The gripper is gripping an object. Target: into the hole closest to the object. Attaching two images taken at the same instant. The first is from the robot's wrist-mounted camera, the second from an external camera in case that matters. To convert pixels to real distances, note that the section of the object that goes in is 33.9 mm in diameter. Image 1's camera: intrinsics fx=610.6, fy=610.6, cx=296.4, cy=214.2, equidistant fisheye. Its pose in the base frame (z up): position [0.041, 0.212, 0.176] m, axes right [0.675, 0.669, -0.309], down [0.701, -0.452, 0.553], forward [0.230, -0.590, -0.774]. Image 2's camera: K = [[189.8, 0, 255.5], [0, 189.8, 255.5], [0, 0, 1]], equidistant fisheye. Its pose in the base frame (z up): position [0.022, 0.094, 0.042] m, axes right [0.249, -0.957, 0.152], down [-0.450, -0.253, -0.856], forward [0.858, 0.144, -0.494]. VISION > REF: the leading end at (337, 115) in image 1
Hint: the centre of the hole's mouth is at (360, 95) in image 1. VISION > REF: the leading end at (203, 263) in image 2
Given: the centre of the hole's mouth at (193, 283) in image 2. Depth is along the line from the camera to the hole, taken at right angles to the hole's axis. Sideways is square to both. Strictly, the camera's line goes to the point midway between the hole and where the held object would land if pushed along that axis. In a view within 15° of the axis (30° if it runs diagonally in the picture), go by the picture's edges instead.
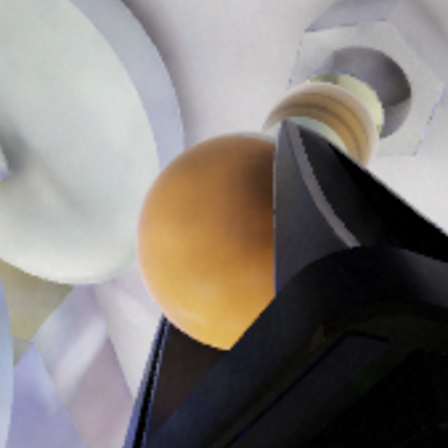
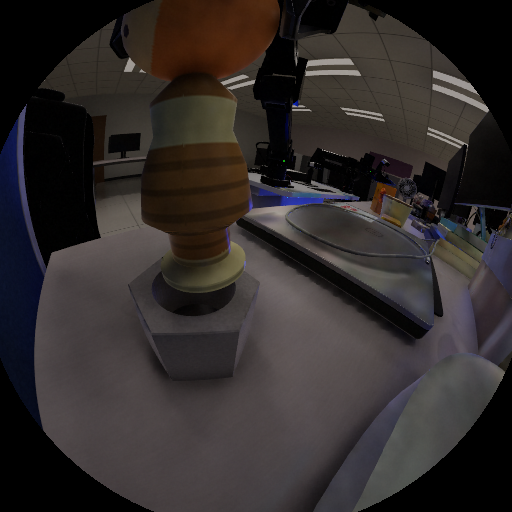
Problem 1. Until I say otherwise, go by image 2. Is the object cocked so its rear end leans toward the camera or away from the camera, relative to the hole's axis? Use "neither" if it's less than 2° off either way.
neither
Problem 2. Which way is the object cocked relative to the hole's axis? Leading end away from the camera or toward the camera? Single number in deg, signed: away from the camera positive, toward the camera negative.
0.7
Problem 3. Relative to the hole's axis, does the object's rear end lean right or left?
left
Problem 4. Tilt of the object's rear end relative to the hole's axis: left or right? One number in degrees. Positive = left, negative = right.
7.2
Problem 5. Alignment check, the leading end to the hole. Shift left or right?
left
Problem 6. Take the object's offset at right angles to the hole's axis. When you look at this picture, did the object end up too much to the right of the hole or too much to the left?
right
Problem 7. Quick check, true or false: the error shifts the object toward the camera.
True
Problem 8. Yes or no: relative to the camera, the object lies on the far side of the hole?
No
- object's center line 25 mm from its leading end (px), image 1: (317, 142)
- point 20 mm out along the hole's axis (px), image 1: (346, 120)
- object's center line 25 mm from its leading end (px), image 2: (195, 193)
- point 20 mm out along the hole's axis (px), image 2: (192, 239)
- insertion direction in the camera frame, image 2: [-0.15, 0.86, 0.49]
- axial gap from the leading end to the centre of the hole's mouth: 12 mm
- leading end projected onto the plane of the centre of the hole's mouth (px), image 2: (203, 289)
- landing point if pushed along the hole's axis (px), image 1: (346, 100)
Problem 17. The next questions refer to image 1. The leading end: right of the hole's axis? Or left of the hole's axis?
left
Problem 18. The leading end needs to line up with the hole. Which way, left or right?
right
